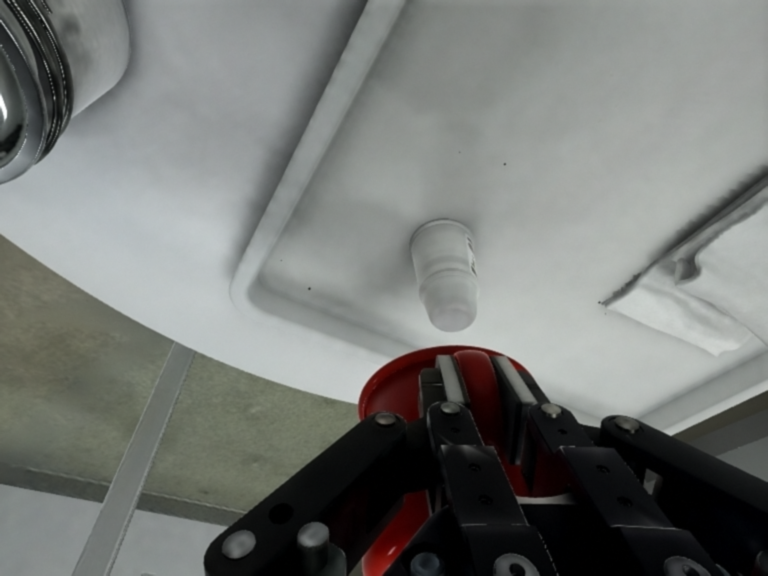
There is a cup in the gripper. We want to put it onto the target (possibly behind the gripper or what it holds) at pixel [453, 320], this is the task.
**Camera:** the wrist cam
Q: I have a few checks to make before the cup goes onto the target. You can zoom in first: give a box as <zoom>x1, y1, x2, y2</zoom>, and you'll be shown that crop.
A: <zoom>350, 240, 610, 500</zoom>
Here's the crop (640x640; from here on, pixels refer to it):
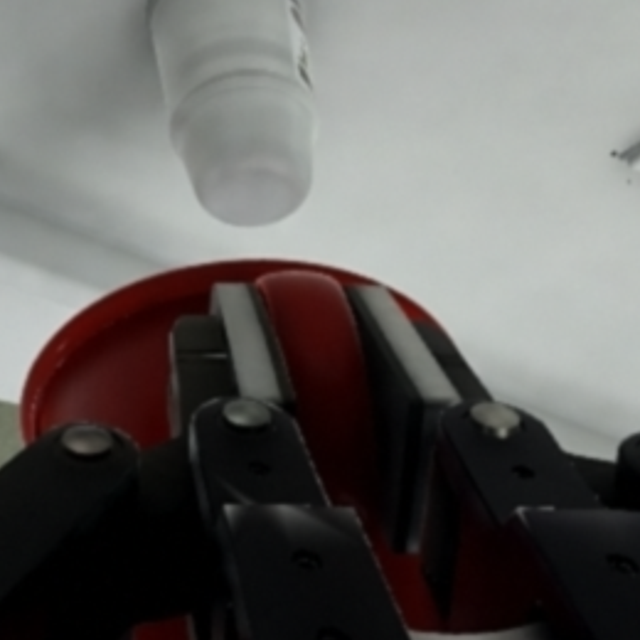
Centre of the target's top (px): [255, 198]
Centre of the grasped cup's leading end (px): [239, 408]
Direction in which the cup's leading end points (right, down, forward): [0.01, -0.60, 0.80]
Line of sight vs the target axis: 49°
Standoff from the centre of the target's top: 51.5 mm
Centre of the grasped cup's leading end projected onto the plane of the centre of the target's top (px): [217, 221]
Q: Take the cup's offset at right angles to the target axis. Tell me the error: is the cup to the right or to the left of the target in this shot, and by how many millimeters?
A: To the left, 9.6 millimeters
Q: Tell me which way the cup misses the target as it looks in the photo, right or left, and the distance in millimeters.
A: Left, 9.6 millimeters
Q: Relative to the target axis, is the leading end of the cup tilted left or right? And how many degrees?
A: Left, 1°
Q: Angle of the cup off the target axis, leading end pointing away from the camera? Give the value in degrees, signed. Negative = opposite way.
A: 7
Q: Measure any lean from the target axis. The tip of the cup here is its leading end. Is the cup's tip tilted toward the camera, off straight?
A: No.
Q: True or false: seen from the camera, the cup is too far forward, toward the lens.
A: False
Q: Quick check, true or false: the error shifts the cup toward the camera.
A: False
